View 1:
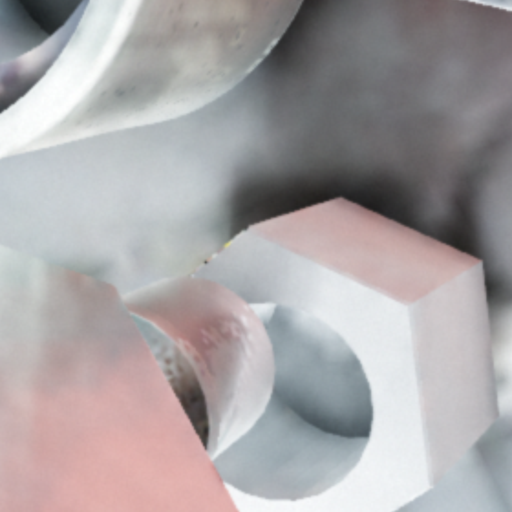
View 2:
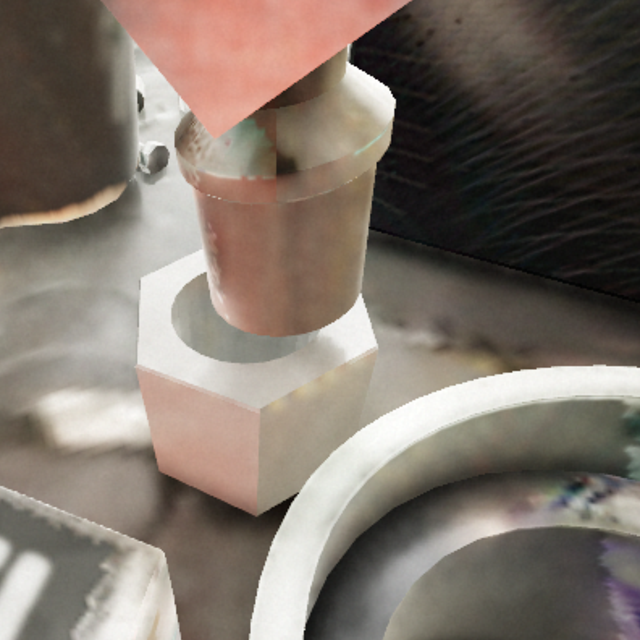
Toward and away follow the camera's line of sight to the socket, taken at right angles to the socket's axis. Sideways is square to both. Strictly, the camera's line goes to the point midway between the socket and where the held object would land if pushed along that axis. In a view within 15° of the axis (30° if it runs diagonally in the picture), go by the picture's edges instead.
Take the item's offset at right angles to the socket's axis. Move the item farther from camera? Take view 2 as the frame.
Yes
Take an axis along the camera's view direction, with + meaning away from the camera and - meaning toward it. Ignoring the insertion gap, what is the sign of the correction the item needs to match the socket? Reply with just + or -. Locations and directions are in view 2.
+
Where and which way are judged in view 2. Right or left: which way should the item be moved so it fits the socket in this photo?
left
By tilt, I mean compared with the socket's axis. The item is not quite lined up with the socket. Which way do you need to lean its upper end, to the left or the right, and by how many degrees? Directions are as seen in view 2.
To the right, 4°
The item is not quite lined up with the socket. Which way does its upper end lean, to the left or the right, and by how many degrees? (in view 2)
To the left, 4°
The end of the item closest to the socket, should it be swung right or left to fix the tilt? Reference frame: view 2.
It should be swung left.
